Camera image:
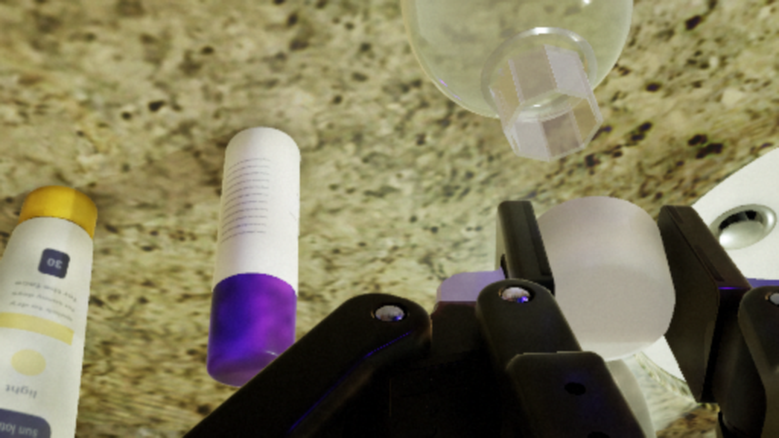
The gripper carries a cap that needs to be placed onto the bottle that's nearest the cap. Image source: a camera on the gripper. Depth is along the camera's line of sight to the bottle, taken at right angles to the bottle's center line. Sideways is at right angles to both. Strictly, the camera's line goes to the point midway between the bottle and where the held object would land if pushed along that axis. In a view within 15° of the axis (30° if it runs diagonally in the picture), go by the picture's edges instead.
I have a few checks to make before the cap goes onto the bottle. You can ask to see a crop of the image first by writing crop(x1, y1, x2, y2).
crop(380, 0, 770, 390)
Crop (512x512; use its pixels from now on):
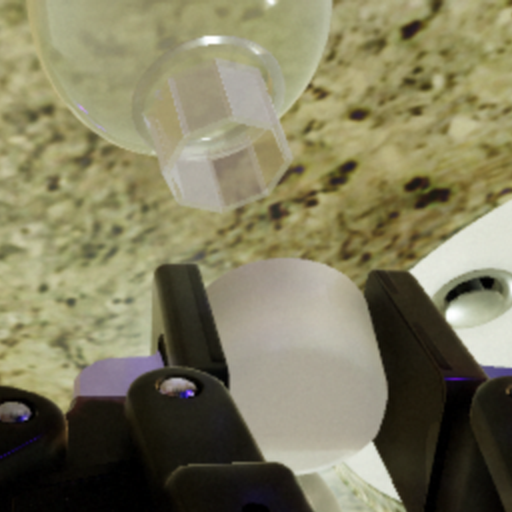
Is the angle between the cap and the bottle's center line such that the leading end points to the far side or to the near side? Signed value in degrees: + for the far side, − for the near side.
11
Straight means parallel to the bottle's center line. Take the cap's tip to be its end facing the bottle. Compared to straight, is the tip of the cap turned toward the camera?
No
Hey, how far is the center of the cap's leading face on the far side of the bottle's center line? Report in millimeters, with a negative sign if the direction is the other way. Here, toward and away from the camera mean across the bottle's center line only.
3
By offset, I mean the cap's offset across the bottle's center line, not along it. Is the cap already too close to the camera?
No
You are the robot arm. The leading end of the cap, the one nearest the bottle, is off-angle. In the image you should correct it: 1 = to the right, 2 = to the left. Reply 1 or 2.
2
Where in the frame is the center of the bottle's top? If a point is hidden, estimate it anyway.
(227, 166)
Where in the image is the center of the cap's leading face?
(275, 328)
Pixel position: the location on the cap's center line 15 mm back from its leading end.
(288, 397)
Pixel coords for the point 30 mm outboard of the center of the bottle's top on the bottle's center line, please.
(269, 296)
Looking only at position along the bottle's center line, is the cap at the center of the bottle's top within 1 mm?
no
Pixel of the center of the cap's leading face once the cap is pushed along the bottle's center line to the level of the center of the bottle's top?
(229, 179)
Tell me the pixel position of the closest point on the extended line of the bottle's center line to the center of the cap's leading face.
(274, 315)
